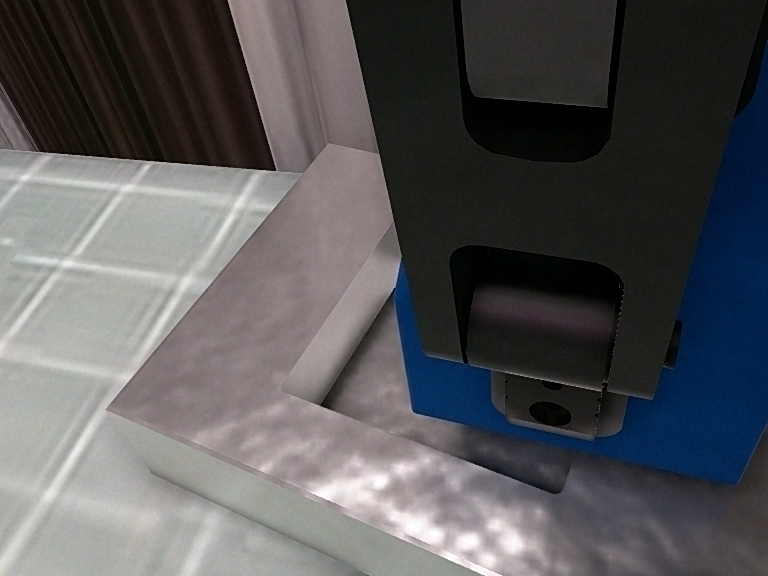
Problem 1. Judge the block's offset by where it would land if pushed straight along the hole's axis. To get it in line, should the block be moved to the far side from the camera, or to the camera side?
To the far side from the camera, 2.4 mm.
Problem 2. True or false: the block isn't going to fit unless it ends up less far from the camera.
False
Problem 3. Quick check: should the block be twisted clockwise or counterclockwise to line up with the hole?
clockwise
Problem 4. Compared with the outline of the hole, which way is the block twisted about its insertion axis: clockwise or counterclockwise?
It's twisted counterclockwise.
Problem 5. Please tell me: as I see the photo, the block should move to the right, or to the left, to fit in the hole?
To the left
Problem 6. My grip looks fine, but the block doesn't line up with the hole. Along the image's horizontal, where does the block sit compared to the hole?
To the right of it.
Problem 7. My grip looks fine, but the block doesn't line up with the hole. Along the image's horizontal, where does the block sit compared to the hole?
To the right of it.
